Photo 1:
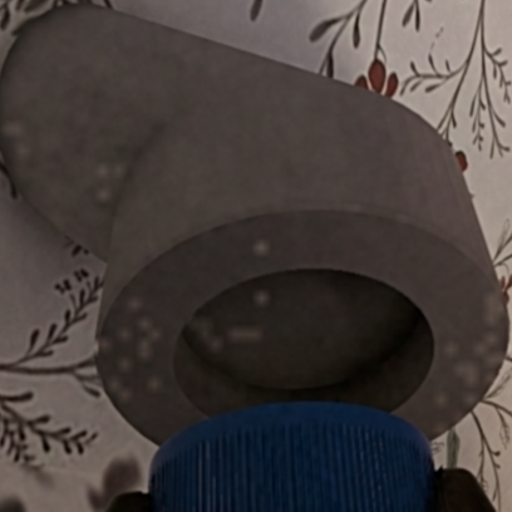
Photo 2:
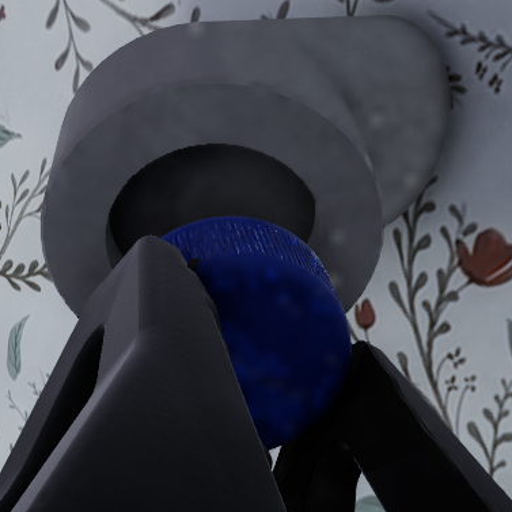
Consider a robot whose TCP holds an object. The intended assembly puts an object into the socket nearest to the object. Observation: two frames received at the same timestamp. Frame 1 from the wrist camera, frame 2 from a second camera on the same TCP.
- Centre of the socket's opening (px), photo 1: (304, 360)
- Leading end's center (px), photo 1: (291, 467)
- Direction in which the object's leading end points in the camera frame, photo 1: [-0.06, -0.66, 0.75]
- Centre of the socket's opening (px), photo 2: (214, 241)
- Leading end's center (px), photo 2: (224, 317)
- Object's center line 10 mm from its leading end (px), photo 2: (236, 356)
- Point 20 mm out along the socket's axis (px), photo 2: (220, 323)
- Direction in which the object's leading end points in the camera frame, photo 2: [-0.15, -0.40, 0.90]
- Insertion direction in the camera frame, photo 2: [-0.06, -0.53, 0.85]
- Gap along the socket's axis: 14.8 mm
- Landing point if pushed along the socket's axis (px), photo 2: (219, 257)
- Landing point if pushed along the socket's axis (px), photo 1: (284, 351)

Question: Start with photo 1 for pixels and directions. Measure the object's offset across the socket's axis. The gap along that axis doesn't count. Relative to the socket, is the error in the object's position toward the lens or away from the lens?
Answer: Toward the lens

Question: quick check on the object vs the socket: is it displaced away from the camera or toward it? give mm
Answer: toward the camera, 2.1 mm

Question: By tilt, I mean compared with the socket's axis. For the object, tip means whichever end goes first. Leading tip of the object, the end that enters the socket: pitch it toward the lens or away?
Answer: Away

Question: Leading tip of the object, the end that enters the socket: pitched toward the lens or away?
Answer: Toward the lens
